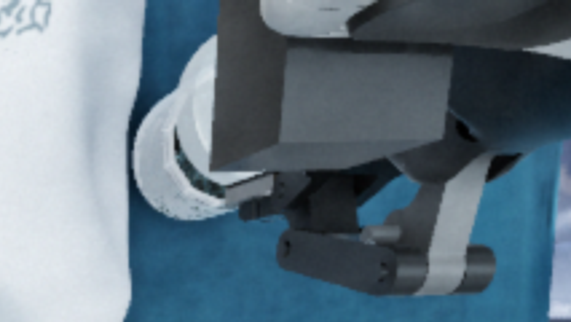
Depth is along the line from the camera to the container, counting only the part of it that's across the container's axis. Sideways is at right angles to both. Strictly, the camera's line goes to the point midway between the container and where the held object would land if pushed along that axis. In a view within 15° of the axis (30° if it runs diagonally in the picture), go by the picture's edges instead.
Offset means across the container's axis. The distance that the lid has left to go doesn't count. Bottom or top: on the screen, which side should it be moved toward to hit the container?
bottom
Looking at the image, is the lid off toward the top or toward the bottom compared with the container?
It's off toward the top of the image.
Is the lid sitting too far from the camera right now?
Yes
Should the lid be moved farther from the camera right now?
No
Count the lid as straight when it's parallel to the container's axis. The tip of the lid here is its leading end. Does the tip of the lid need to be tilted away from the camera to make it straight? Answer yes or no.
yes
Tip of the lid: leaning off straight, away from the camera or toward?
Toward
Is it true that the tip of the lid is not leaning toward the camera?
No
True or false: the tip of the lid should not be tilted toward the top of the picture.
True
